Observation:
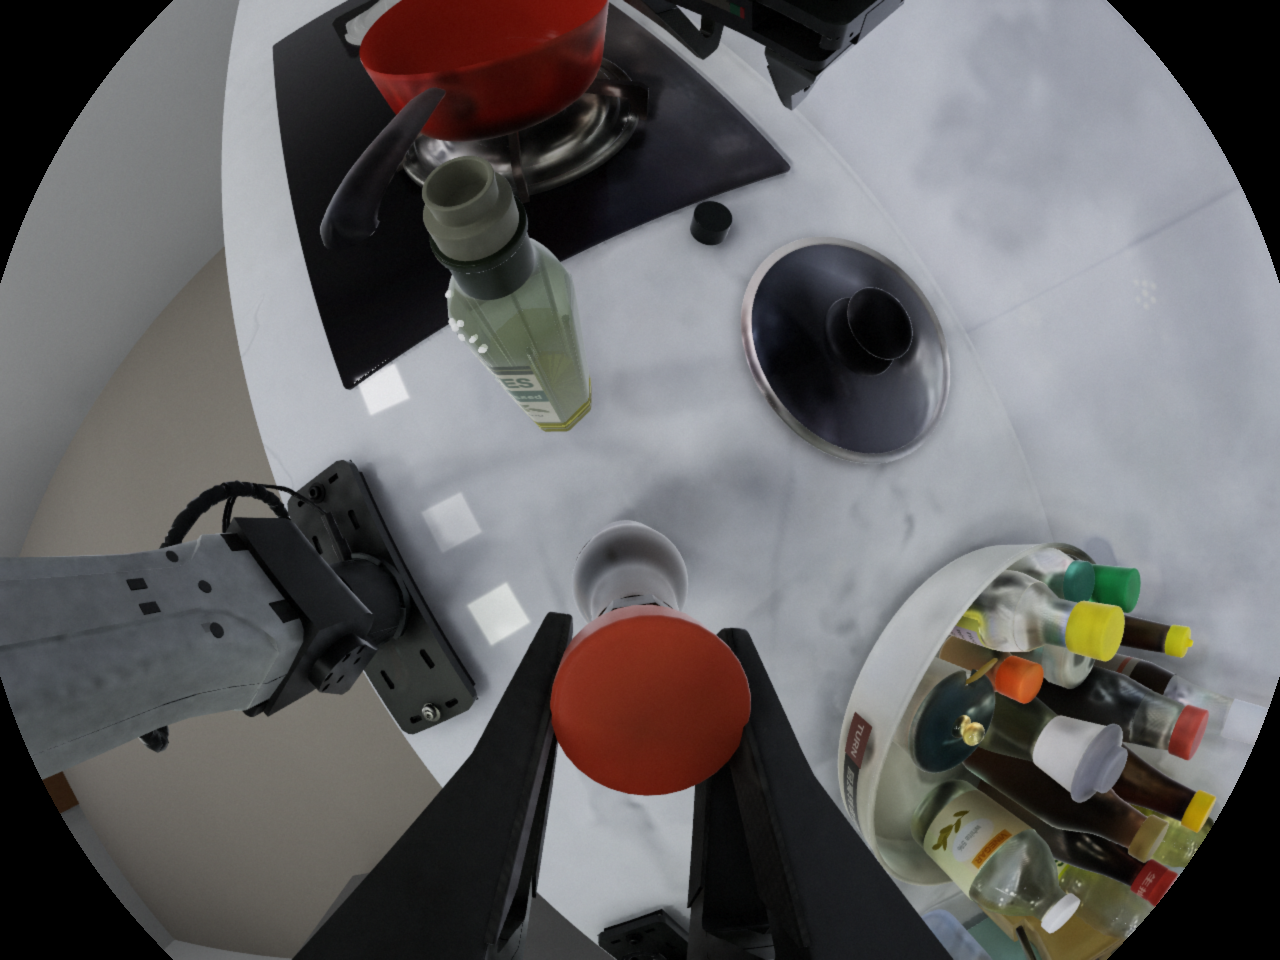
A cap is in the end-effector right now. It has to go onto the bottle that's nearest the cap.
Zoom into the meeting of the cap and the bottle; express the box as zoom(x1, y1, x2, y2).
zoom(490, 560, 770, 840)
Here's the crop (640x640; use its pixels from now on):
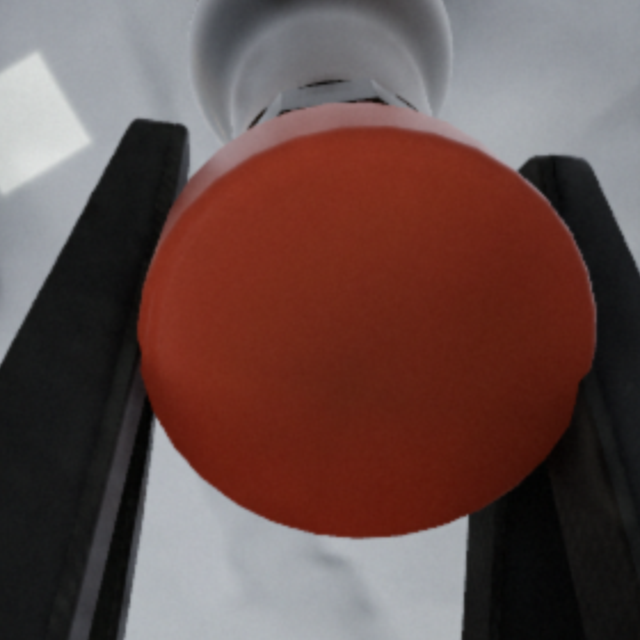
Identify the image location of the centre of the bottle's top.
(346, 213)
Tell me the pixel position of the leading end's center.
(353, 288)
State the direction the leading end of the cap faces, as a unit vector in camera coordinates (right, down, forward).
[-0.09, 0.12, 0.99]
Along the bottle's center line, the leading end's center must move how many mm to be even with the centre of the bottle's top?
27.1 mm
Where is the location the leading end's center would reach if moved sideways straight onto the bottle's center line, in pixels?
(364, 317)
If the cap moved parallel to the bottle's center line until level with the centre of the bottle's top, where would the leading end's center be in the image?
(337, 190)
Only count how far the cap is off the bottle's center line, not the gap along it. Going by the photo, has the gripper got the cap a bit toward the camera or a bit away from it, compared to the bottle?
A bit toward the camera, 2.6 mm.
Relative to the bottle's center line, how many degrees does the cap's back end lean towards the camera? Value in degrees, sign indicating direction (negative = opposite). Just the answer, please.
3
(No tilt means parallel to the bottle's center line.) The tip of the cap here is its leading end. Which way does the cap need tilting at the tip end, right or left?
Right
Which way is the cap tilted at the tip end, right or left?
Left
